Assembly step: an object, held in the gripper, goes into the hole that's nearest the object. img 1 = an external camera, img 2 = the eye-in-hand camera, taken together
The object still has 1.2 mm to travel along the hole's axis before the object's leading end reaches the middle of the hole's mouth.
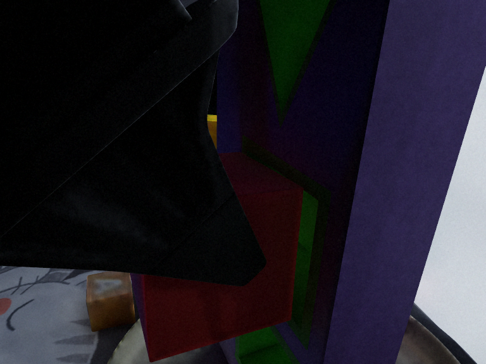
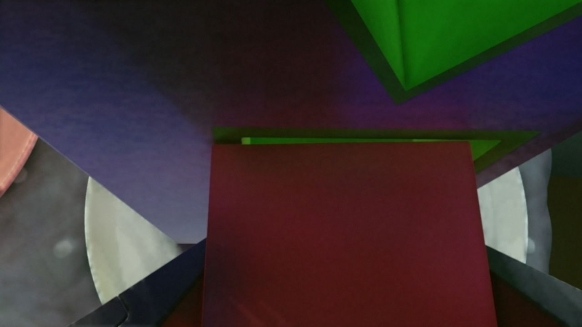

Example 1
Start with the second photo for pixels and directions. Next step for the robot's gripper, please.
Swing the object's tail end 2° farther from the camera, pivoting on its leading end. Roll it 5° clockwise, as seen from its tail end. Shift the object 4.3 mm right and 0.7 mm farther from the camera. Then push it straight in.
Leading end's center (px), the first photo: (263, 227)
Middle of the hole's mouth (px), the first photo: (271, 232)
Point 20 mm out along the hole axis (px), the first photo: (223, 243)
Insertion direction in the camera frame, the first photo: [0.91, -0.14, 0.39]
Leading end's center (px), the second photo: (332, 180)
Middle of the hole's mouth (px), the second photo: (350, 176)
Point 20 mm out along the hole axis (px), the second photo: (354, 259)
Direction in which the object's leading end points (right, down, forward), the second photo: [0.00, -0.94, 0.33]
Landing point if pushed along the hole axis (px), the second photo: (332, 176)
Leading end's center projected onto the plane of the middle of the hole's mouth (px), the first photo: (266, 227)
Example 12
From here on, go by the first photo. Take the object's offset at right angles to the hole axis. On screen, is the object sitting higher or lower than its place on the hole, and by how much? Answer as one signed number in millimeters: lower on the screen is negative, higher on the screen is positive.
+2.5 mm
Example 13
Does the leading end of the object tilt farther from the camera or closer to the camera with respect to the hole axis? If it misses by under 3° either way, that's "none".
none
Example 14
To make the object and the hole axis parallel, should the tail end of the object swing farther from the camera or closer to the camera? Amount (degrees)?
Farther, 1°
